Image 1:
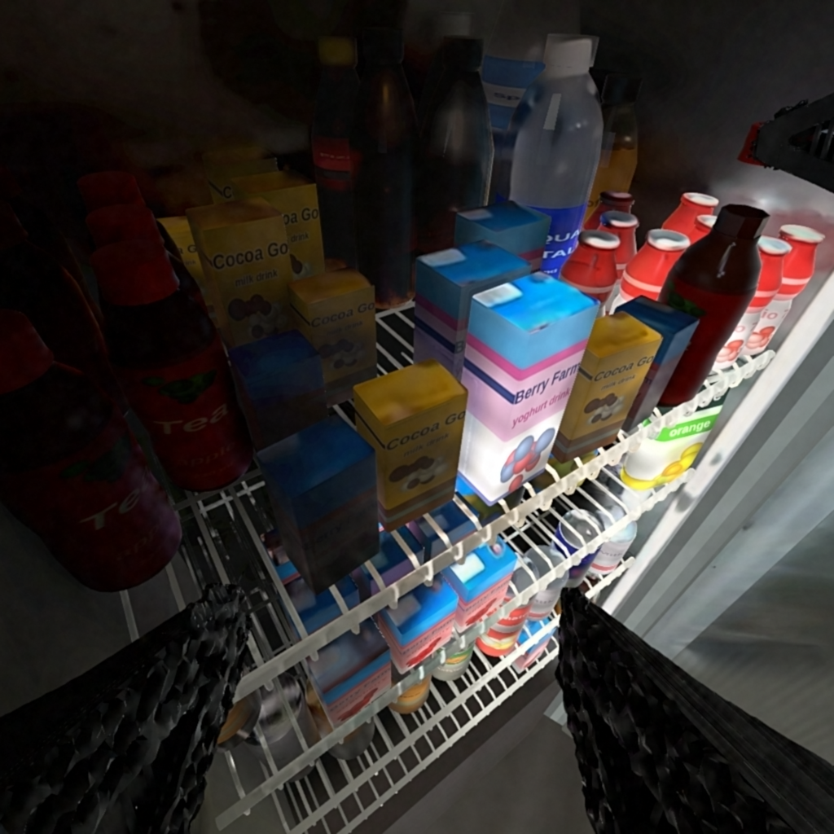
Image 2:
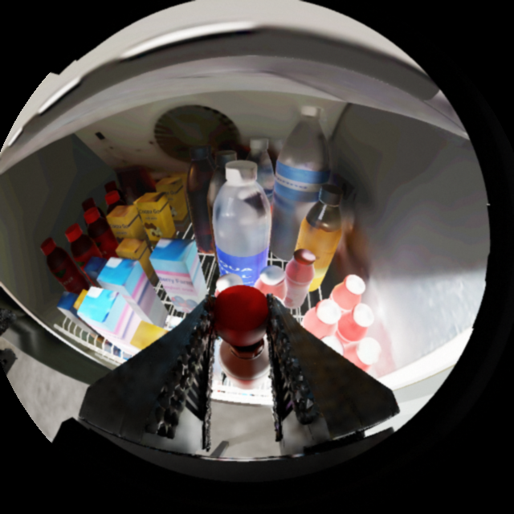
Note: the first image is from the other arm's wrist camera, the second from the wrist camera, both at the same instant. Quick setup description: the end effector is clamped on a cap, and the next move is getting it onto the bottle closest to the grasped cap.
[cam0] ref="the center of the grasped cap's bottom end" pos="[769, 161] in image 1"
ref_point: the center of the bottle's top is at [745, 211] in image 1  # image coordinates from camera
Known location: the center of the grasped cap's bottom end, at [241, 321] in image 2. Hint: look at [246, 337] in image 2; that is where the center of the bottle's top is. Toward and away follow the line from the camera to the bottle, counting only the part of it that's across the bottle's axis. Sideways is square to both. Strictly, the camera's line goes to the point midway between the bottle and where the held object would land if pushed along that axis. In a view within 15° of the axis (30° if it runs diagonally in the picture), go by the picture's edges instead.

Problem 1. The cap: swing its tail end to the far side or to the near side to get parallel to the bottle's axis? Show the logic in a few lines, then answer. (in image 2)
If it were straight, the cap would be seen about 26° from end-on
It's seen about 30° from end-on
Its tail end leans 30 - 26 = 4° to the far side, so its lower end points to the near side
Answer: Near side
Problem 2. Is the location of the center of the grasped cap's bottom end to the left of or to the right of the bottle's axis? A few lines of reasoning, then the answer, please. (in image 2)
Lower end at [241, 321], bottle at [246, 337]
Gap along the axis ≈ 26.1 mm
Pushed straight on, it lands at [242, 337]
Its miss has a component of 3.3 px left
Scale that way ≈ 1.47 px/mm
Offset = 3.3 / 1.47 = 2.2 mm
Answer: Left
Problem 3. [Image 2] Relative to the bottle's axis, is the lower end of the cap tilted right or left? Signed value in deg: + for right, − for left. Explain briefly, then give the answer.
Lower end at [241, 321]
10 mm back along its center line: [241, 311]
If it were straight, that would be at [241, 312]
The difference has a component of 0.2 px right
At about 1.92 px/mm, that's 0.2 / 1.92 = 0.1 mm
Its tail end leans asin(0.1 / 10) = 1° that way, so its lower end points left
Answer: -1
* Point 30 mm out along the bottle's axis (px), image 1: [774, 152]
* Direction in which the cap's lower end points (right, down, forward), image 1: [0.01, 0.77, 0.64]
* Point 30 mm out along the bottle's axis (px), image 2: [245, 317]
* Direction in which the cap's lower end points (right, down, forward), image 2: [-0.04, 0.75, 0.66]
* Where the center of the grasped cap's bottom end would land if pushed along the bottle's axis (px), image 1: [744, 212]
